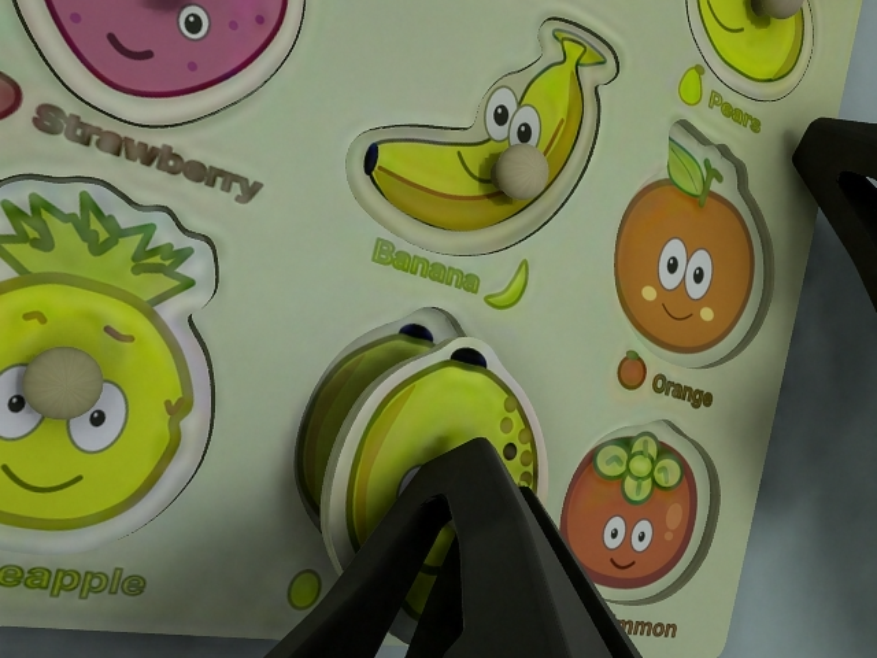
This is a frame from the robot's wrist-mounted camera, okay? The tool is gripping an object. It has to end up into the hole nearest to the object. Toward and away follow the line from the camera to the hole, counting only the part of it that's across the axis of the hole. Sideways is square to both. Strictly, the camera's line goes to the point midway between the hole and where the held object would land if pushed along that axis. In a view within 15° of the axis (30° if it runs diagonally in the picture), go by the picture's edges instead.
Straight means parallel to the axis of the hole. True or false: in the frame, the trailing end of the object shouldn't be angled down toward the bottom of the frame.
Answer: False
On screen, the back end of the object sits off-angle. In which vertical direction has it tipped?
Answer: Up
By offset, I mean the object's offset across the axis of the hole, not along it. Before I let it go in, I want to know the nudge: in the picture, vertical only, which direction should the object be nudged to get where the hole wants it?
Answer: Up
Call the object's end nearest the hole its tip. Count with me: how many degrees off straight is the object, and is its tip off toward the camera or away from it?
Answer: 2 degrees, toward the camera.
